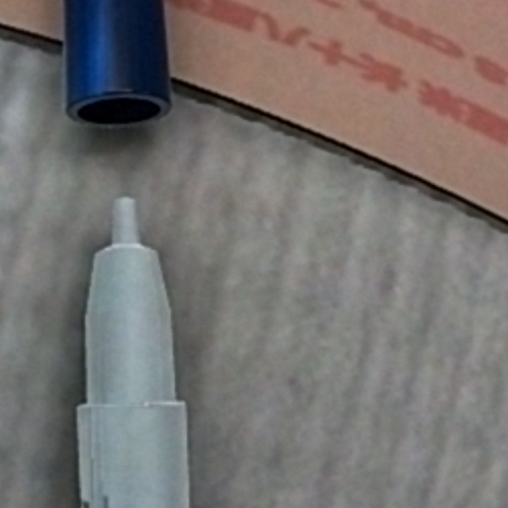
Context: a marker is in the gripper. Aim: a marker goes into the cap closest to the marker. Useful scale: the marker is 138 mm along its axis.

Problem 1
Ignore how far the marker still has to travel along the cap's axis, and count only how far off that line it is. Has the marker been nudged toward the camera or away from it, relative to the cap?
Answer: Toward it
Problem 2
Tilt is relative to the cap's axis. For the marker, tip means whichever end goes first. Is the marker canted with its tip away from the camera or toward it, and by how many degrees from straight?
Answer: Tip away from the camera, 5°
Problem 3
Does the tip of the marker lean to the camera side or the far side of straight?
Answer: It leans to the far side, by 5°.
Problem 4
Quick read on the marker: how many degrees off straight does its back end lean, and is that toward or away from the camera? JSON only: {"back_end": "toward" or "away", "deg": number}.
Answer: {"back_end": "toward", "deg": 5}
